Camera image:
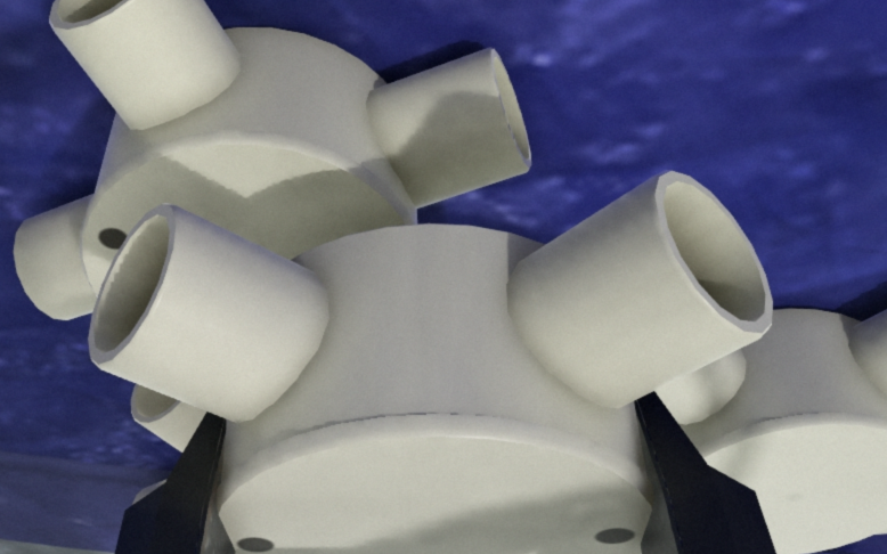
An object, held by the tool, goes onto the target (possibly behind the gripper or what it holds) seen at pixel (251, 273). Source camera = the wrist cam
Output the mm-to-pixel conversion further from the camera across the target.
3.5
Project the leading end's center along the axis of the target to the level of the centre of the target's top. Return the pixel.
(420, 242)
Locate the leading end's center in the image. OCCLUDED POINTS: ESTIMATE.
(424, 341)
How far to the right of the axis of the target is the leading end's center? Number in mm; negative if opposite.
32
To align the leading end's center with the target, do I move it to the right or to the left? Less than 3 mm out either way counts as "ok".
Left
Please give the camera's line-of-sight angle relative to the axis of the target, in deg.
48°
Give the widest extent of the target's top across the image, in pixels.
344 px
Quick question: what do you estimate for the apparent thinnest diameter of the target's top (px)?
233 px
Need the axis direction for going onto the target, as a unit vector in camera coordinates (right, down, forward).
[0.03, -0.76, 0.65]
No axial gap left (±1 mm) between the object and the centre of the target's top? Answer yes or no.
No
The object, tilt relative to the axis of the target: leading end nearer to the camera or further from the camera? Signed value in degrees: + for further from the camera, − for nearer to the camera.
-5
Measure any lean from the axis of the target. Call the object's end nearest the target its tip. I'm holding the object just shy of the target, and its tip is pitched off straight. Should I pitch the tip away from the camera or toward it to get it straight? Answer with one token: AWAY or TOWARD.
AWAY
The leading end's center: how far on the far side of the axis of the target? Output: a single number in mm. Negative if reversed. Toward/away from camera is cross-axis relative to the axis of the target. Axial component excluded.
-10
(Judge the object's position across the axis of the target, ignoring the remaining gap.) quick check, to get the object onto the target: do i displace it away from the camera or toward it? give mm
away from the camera, 10 mm
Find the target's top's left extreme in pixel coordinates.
(79, 267)
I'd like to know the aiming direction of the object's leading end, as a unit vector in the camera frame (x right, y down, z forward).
[0.03, -0.81, 0.59]
